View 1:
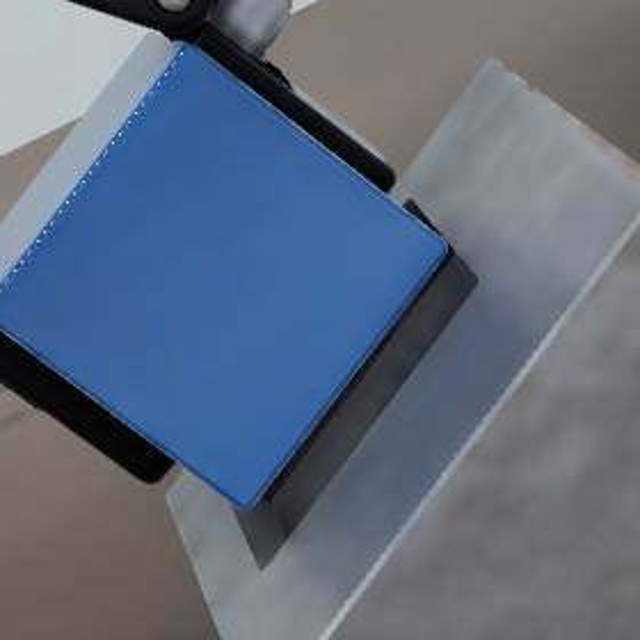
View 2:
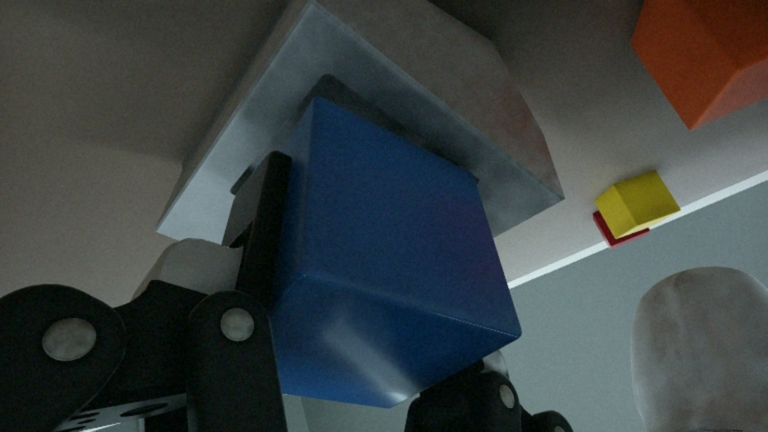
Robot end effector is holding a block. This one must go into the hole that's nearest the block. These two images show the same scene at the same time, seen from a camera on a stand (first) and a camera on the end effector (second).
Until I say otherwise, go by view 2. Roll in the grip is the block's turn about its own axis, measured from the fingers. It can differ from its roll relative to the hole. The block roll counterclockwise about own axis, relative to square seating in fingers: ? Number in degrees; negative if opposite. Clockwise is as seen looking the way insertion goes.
6
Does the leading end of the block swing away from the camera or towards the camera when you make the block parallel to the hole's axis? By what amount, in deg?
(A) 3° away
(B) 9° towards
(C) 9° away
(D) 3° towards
D
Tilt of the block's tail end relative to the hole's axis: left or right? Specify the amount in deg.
Right, 5°
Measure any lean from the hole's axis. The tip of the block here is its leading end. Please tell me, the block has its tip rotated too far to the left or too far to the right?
Too far to the left.
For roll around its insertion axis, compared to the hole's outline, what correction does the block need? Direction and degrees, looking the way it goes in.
Clockwise 6°
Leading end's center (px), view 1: (323, 359)
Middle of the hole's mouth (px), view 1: (338, 377)
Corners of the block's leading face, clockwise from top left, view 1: (392, 216), (454, 247), (247, 516), (204, 461)
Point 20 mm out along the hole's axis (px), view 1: (233, 305)
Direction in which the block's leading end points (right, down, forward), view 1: [0.78, 0.60, 0.19]
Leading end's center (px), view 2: (354, 195)
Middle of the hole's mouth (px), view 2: (351, 186)
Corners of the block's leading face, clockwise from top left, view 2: (315, 91), (474, 172), (379, 262), (241, 217)
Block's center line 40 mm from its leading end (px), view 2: (357, 322)
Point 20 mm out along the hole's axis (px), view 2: (345, 242)
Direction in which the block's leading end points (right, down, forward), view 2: [-0.07, -0.74, 0.66]
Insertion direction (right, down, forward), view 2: [0.02, -0.78, 0.63]
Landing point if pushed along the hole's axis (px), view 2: (355, 186)
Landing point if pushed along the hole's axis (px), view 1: (341, 371)
